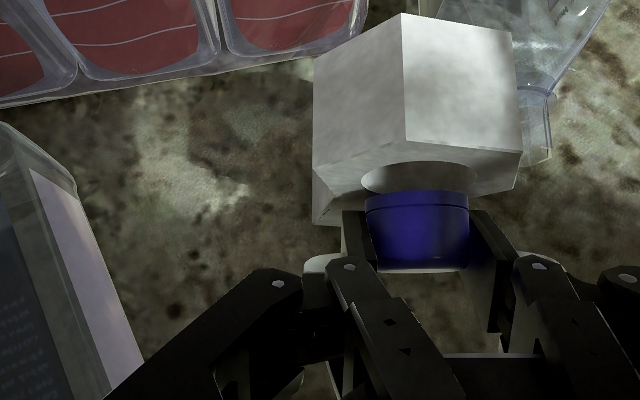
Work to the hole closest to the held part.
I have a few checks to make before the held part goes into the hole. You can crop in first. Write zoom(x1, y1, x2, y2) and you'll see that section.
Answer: zoom(320, 110, 520, 310)
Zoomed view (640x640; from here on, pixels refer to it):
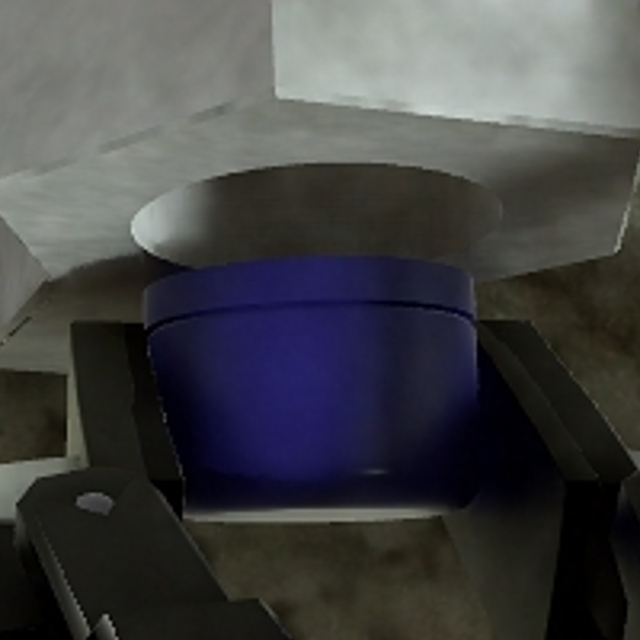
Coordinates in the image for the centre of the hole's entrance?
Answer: (313, 225)
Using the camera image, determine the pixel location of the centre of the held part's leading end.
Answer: (305, 289)
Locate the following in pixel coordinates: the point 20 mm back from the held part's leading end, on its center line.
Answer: (314, 495)
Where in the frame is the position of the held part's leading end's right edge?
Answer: (472, 282)
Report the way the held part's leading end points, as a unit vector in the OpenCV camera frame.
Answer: [-0.01, -0.98, 0.19]
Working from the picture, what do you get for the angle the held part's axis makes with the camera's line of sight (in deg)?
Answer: 79°
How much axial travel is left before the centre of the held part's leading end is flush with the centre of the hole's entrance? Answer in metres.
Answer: 0.0031 m
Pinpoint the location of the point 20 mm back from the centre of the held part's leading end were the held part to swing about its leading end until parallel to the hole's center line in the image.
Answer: (314, 493)
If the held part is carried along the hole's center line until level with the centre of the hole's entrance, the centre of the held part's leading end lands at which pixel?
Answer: (303, 259)
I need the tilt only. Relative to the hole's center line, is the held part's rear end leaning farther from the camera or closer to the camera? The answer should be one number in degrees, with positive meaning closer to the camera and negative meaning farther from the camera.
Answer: -5
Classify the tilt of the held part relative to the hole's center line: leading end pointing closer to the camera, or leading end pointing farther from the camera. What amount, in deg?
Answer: closer, 5°
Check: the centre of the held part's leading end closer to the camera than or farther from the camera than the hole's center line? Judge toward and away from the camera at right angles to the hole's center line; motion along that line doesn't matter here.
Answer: farther
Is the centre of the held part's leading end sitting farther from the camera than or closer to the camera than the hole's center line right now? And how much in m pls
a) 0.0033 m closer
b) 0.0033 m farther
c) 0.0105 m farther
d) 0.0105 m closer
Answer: c
